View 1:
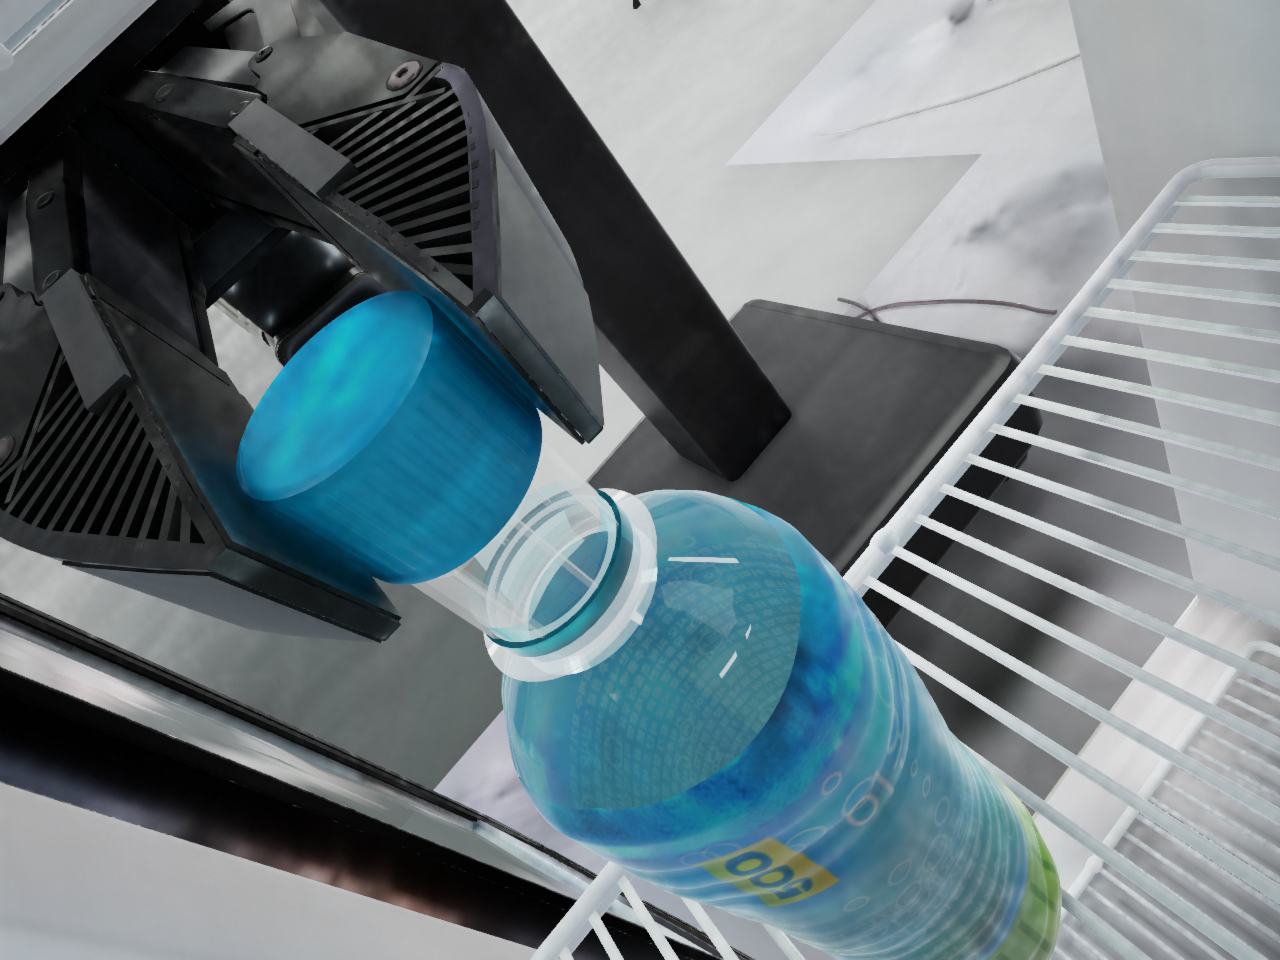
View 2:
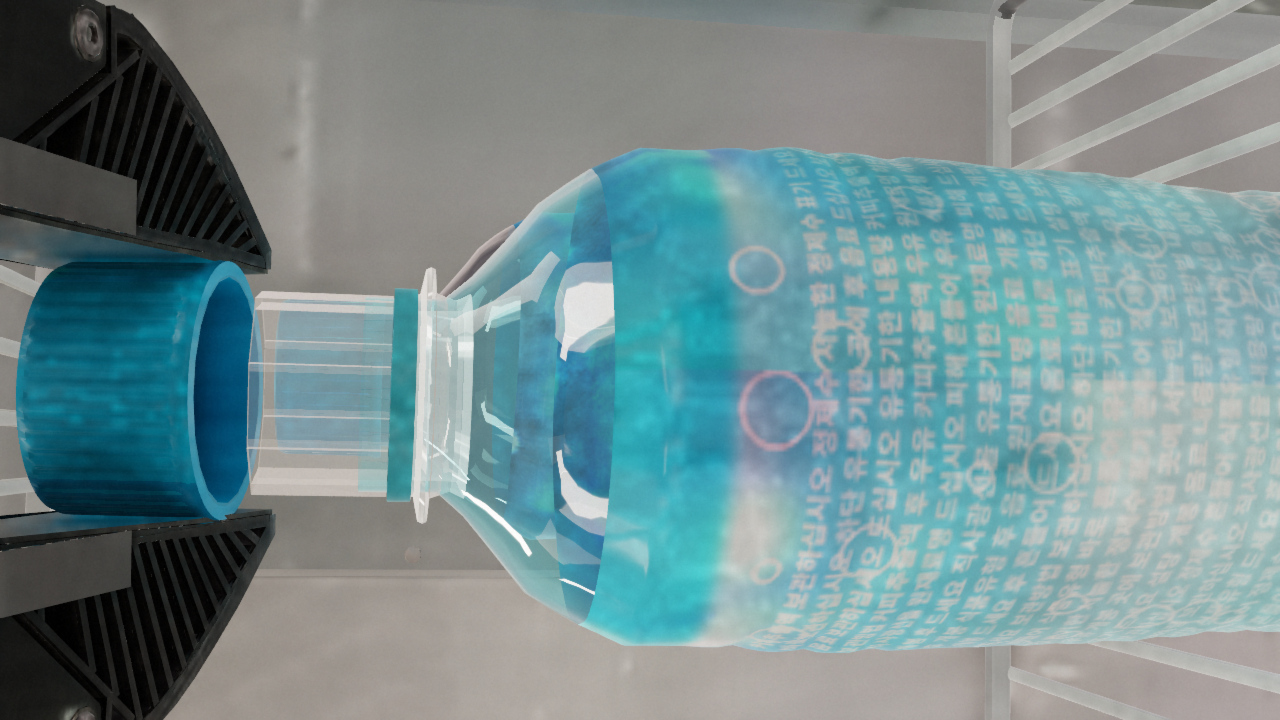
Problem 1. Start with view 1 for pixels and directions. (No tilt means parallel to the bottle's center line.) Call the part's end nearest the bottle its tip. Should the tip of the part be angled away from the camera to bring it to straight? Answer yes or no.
no
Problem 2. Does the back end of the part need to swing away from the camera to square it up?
Yes
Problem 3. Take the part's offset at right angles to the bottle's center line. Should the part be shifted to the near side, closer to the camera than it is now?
Yes
